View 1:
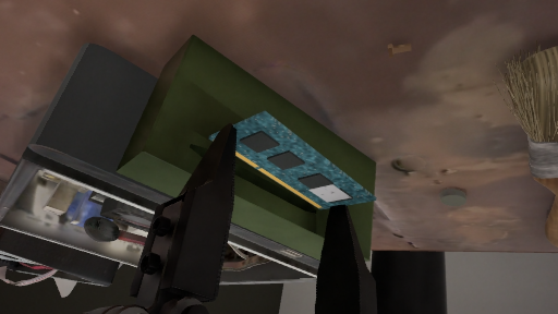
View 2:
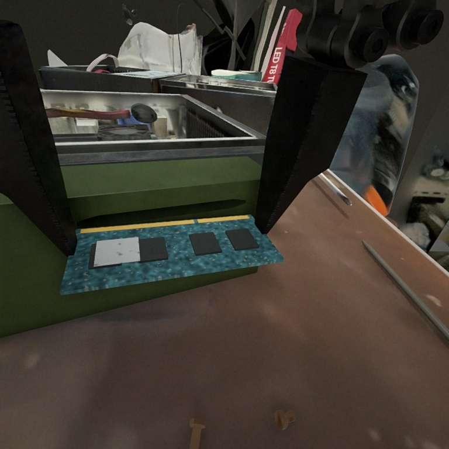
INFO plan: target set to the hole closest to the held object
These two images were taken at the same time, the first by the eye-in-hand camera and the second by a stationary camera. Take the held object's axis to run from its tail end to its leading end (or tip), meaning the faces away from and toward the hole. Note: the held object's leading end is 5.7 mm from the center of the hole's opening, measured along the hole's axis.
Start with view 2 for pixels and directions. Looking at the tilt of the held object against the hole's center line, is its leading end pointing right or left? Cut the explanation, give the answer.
right
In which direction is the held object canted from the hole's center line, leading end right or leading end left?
right
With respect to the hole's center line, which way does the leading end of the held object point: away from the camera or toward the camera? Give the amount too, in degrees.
away, 2 degrees
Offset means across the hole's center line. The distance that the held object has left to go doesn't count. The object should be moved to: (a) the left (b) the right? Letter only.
b
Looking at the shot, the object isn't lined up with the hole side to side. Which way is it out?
Left
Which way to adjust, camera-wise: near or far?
Near.
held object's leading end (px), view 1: (271, 177)
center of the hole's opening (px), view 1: (260, 182)
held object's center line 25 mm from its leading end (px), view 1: (318, 164)
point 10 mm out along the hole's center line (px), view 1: (274, 176)
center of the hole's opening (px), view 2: (171, 211)
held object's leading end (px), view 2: (172, 222)
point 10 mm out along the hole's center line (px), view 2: (178, 224)
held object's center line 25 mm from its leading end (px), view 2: (183, 264)
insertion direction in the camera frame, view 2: [-0.41, -0.52, 0.75]
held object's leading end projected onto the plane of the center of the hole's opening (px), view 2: (168, 215)
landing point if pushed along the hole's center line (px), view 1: (263, 180)
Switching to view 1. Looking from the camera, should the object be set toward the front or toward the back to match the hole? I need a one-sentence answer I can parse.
It should be set toward the front.
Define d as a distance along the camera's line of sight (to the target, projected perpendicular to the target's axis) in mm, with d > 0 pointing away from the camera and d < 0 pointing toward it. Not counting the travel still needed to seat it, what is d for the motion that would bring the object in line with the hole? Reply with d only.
-2
